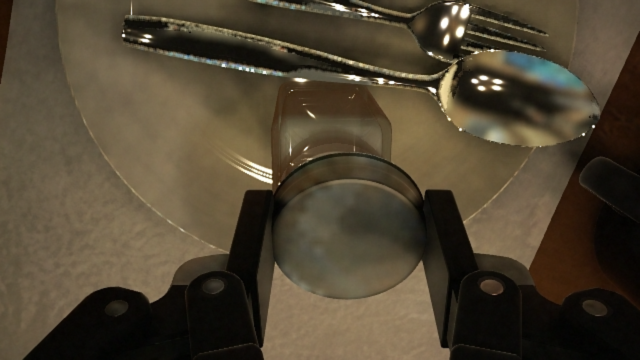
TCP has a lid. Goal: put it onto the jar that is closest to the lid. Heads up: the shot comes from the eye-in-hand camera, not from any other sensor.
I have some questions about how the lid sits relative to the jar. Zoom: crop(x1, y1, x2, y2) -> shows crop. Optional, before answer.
crop(240, 110, 480, 350)
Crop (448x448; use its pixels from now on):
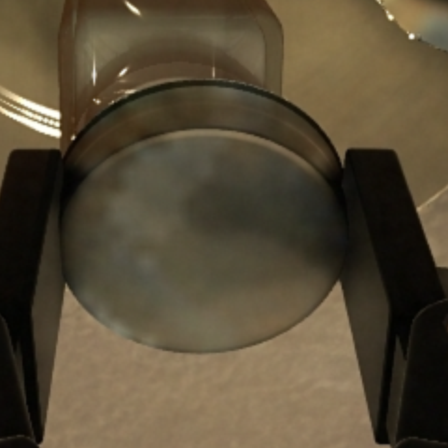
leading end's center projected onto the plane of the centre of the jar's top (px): [190, 156]
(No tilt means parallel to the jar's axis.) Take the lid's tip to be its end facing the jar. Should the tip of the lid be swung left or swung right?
It should be swung left.
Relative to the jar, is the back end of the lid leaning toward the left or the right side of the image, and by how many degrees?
Toward the left side, 4.6 degrees
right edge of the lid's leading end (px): [345, 182]
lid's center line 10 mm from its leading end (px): [201, 243]
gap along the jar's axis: 20.7 mm
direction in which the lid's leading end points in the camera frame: [0.00, -0.55, 0.84]
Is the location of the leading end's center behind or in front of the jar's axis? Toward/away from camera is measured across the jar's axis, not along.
in front
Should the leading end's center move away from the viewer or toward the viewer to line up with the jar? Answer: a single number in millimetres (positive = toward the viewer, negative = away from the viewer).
-1.9
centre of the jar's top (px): [178, 169]
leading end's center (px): [199, 201]
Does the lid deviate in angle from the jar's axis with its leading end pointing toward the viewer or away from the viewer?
toward
